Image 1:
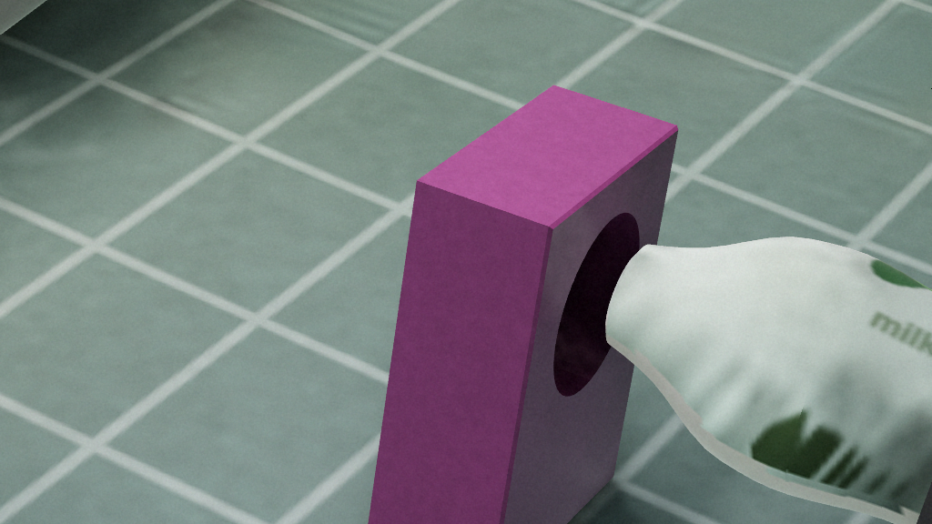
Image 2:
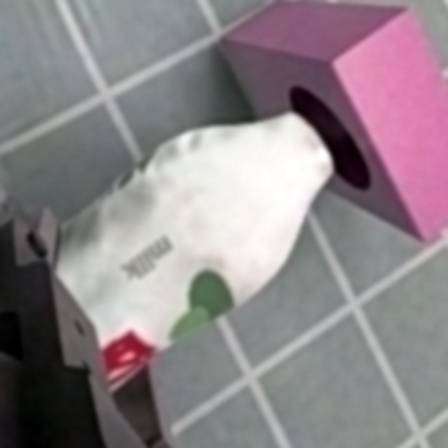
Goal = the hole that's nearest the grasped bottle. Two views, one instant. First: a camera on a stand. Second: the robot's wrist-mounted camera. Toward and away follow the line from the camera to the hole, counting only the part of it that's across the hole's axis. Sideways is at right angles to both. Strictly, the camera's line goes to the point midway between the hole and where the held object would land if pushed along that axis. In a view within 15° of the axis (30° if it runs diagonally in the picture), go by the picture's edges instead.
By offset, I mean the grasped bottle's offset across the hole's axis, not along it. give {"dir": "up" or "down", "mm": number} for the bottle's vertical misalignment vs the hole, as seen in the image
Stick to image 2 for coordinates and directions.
{"dir": "up", "mm": 1.6}
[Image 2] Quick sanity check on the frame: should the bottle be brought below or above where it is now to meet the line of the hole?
Below
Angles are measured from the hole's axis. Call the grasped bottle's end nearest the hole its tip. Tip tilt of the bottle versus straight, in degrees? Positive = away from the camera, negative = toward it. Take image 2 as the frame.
-4°
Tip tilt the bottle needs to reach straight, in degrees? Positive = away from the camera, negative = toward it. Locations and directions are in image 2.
+4°
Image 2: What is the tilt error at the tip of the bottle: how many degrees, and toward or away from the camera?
4° toward the camera
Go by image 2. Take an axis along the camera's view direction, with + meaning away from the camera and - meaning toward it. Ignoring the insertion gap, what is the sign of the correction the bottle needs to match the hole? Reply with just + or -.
+
